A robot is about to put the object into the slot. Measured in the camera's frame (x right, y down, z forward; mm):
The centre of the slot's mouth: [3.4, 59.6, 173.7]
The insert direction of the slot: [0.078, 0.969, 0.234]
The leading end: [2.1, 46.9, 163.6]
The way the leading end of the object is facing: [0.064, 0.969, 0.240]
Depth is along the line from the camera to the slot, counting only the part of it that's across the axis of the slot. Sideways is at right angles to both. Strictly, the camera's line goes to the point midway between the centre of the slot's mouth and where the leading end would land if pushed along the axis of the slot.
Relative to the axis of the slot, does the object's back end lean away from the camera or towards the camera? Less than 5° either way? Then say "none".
none
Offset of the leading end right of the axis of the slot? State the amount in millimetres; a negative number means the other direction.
0
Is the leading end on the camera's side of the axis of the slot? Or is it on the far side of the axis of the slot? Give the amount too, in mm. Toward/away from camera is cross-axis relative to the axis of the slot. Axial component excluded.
7 mm to the camera's side
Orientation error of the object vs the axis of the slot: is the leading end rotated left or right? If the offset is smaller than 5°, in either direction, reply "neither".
neither
